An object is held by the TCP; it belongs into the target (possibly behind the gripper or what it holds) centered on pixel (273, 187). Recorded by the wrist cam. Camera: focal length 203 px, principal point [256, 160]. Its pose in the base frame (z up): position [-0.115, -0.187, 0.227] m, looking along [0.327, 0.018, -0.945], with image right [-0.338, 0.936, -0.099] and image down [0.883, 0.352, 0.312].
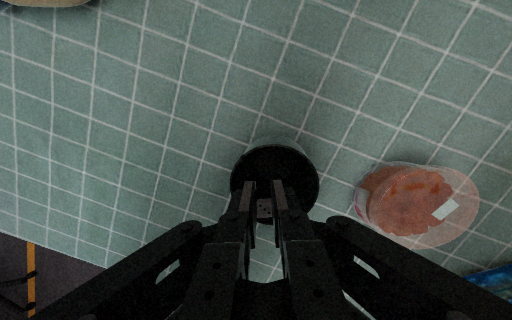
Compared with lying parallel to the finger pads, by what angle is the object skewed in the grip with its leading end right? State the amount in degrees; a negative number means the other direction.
-1
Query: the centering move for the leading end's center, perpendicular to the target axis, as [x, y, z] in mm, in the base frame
[-0.7, 5.8, 0.0]
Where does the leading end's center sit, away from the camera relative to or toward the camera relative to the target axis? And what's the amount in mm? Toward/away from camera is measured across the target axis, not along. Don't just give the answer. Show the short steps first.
Leading end at [264, 206], target at [273, 187]
Gap along the axis ≈ 33.7 mm
Pushed straight in, it lands at [266, 185]
Its miss has a component of 1.1 px toward the camera
Scale that way ≈ 1.06 px/mm
Offset = 1.1 / 1.06 = 1.0 mm
Final answer: toward, 1.0 mm
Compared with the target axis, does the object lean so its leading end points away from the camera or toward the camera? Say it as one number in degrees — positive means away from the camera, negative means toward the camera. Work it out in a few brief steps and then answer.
Leading end at [264, 206]
10 mm back along its center line: [264, 208]
If it were straight, that would be at [263, 214]
The difference has a component of 5.3 px toward the camera
At about 1.34 px/mm, that's 5.3 / 1.34 = 4.0 mm
Its tail end leans asin(4.0 / 10) = 24° that way, so its leading end points away from the camera
Final answer: +24
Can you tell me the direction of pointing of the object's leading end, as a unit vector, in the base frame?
[0.39, 0.09, -0.92]
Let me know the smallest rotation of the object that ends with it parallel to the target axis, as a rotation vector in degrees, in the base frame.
[-5, 23, 0]
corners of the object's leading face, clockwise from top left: [255, 199], [271, 197], [273, 214], [257, 215]
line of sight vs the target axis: 26 degrees
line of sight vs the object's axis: 8 degrees
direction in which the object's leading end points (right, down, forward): [0.04, 0.09, 0.99]
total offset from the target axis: 5.8 mm
